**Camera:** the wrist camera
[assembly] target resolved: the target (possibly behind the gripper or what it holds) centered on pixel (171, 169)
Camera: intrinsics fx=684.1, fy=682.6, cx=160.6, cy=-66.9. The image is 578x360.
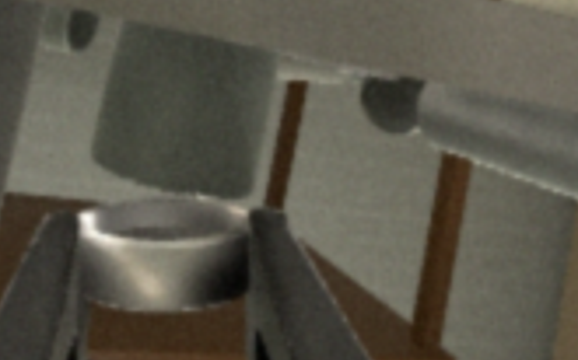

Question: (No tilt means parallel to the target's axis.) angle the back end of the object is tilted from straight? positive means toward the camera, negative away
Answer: +3°

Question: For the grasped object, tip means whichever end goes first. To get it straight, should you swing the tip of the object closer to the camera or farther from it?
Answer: closer

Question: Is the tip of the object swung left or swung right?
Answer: It's swung left.

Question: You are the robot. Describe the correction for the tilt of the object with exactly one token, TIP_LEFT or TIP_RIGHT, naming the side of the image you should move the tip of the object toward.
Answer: TIP_RIGHT

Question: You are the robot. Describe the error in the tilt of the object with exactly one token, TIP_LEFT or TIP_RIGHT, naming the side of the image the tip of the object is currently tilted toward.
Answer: TIP_LEFT

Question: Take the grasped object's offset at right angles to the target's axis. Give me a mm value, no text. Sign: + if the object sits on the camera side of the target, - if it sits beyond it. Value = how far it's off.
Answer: 7.4
